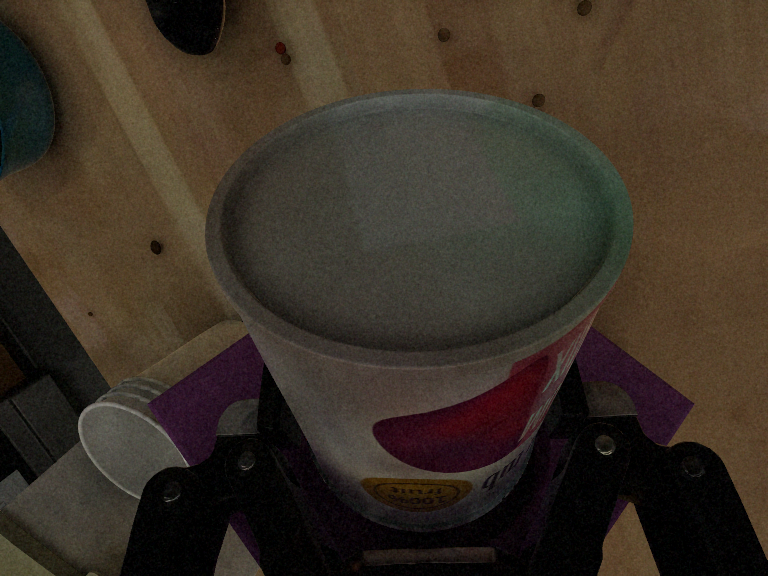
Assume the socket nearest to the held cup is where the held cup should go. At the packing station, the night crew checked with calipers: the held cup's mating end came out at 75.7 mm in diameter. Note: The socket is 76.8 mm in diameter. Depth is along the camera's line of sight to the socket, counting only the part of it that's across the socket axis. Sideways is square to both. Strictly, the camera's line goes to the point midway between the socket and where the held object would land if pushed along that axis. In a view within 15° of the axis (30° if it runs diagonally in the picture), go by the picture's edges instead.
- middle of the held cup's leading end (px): (417,408)
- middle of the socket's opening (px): (445,427)
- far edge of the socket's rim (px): (478,343)
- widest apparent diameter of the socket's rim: 219 px
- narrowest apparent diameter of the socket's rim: 200 px
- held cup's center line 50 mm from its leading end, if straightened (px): (440,337)
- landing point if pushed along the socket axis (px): (412,425)
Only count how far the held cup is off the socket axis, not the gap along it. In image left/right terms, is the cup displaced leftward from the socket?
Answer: Yes
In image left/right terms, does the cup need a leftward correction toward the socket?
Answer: No
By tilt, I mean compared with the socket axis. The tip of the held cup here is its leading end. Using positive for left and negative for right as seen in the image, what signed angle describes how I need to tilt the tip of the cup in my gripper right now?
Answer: 8°
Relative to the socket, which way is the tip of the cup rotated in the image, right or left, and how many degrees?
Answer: Right, 8 degrees
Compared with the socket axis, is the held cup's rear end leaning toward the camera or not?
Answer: no
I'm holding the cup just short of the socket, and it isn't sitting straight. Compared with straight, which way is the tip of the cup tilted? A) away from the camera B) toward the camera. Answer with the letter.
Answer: B
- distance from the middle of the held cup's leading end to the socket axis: 12 mm
